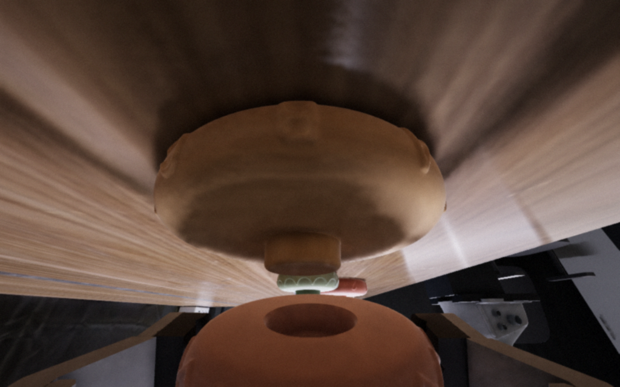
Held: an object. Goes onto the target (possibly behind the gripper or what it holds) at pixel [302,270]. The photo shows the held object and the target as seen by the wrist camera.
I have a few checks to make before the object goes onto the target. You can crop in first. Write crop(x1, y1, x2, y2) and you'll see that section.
crop(190, 47, 530, 387)
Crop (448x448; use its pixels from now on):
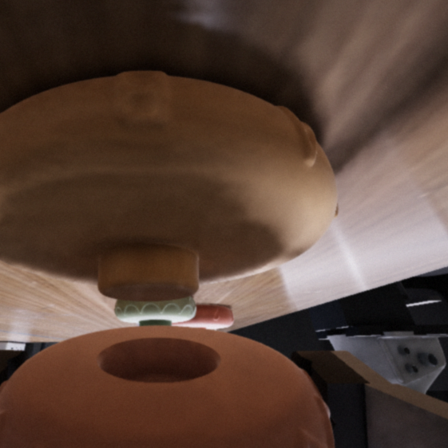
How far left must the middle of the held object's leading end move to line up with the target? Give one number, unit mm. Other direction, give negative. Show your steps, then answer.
Leading end at [158, 355], target at [148, 294]
Gap along the axis ≈ 13.4 mm
Pushed straight on, it lands at [158, 301]
Its miss has a component of 9.4 px right
Scale that way ≈ 3.66 px/mm
Offset = 9.4 / 3.66 = 2.6 mm
So: 2.6
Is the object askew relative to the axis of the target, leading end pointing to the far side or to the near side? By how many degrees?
17° to the near side
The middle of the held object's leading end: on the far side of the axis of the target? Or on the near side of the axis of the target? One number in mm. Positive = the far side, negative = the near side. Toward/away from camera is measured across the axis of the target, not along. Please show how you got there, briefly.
Leading end at [158, 355], target at [148, 294]
Gap along the axis ≈ 13.4 mm
Pushed straight on, it lands at [158, 301]
Its miss has a component of 7.4 px to the far side
Scale that way ≈ 0.65 px/mm
Offset = 7.4 / 0.65 = 11.4 mm
So: 11.4
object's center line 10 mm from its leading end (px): [158, 398]
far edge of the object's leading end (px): [157, 323]
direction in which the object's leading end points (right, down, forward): [0.00, -0.97, 0.24]
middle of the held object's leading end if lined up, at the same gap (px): [148, 355]
